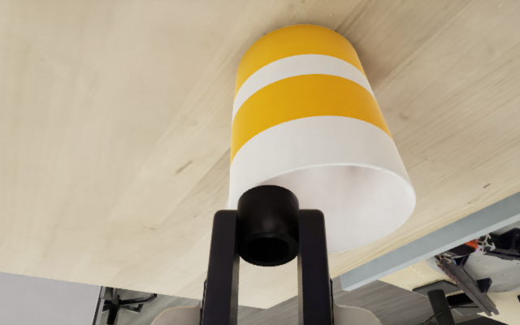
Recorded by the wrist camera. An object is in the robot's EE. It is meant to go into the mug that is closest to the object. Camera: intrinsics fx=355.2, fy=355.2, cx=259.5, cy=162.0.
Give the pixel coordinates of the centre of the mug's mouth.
(319, 218)
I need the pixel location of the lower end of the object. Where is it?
(268, 206)
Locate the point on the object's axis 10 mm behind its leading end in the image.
(268, 230)
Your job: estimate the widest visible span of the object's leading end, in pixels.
61
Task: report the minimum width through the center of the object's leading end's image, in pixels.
40
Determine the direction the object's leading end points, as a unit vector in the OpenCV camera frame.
[0.02, -0.68, 0.74]
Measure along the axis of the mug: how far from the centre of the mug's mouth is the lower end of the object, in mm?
5.8 mm
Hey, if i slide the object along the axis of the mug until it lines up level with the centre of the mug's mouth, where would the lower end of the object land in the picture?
(267, 191)
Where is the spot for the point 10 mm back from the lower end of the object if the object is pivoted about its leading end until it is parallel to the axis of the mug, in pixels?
(270, 233)
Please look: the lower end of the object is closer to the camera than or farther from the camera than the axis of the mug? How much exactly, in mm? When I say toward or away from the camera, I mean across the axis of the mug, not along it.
23.9 mm closer
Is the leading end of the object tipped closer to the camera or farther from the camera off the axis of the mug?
farther
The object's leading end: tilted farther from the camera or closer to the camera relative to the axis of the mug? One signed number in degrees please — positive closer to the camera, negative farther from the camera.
-10.3
